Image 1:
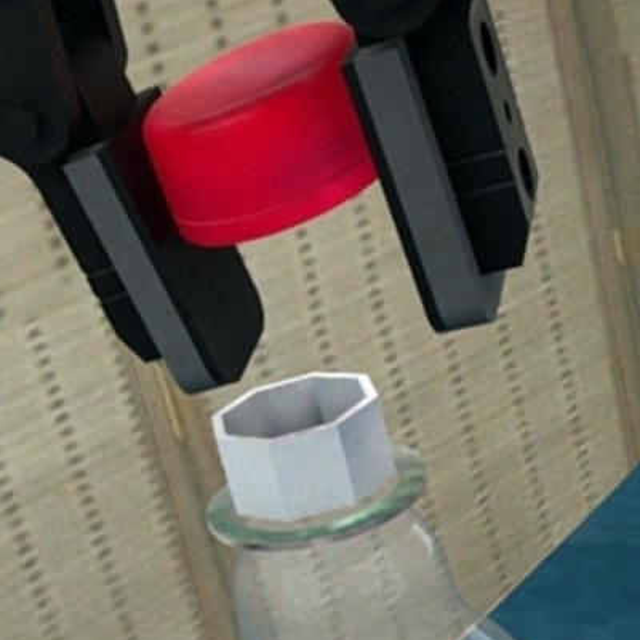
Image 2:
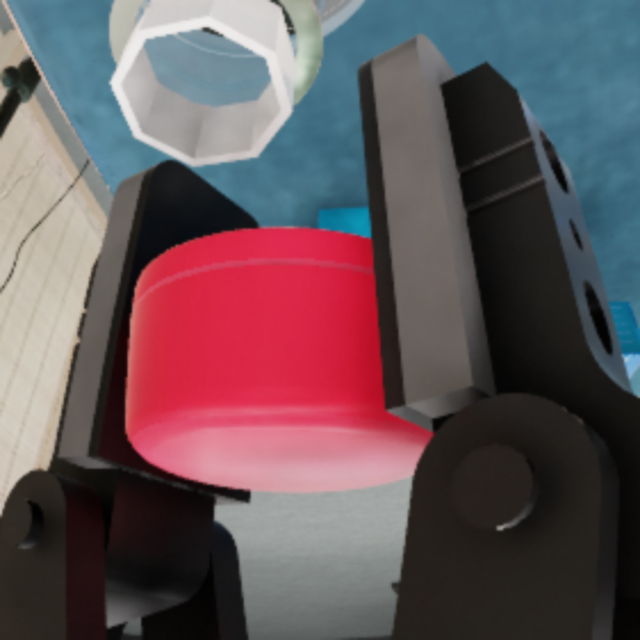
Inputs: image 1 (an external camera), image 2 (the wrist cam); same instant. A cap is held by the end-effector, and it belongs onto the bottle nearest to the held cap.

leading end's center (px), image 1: (291, 183)
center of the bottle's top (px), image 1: (292, 406)
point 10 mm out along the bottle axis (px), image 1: (275, 342)
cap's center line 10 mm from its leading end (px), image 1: (261, 114)
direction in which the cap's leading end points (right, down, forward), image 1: [0.44, 0.80, 0.40]
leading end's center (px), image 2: (291, 308)
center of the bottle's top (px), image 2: (199, 97)
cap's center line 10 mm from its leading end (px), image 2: (289, 404)
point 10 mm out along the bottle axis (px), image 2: (187, 144)
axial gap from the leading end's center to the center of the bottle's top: 34.1 mm
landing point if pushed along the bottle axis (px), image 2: (302, 104)
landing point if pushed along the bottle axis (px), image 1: (350, 422)
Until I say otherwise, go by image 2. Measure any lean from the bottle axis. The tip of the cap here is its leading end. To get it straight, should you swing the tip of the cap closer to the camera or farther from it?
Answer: farther
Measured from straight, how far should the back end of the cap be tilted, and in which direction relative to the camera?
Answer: 11°, toward the camera
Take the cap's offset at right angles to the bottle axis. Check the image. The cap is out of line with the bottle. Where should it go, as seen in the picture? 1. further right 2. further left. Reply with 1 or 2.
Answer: 2
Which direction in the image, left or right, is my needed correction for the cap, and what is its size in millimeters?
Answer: Left, 13.8 mm
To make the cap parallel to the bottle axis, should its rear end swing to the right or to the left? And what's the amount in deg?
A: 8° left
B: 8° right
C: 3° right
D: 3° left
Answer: D
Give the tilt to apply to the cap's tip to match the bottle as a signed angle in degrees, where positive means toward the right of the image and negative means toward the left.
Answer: +3°
